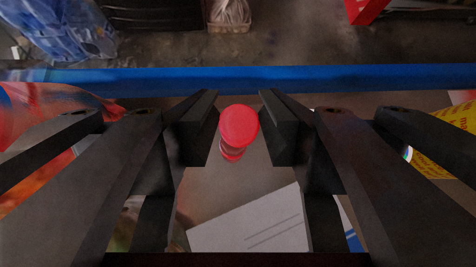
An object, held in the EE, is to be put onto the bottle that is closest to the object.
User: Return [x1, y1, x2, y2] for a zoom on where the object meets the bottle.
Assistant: [190, 90, 290, 190]
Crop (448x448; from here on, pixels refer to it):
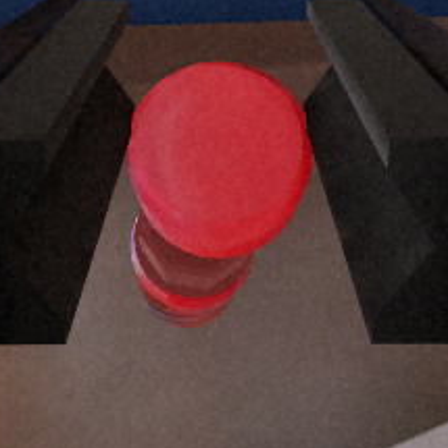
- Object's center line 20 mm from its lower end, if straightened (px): (228, 140)
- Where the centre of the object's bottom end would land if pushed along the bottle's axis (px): (213, 201)
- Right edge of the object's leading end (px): (302, 176)
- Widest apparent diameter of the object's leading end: 166 px
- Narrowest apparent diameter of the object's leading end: 158 px
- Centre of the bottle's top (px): (197, 219)
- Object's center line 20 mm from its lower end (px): (219, 140)

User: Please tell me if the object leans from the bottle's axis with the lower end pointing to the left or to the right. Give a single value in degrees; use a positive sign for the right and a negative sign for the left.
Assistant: 4
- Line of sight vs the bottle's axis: 13°
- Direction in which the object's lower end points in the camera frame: [0.01, 0.25, 0.97]

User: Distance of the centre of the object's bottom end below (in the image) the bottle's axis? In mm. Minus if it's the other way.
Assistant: -3.7

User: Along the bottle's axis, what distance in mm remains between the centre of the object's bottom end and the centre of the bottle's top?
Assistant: Unclear when looking along the axis: about 6 to 22 mm. A look from the side would help.

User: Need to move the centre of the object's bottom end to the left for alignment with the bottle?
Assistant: Yes
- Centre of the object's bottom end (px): (219, 176)
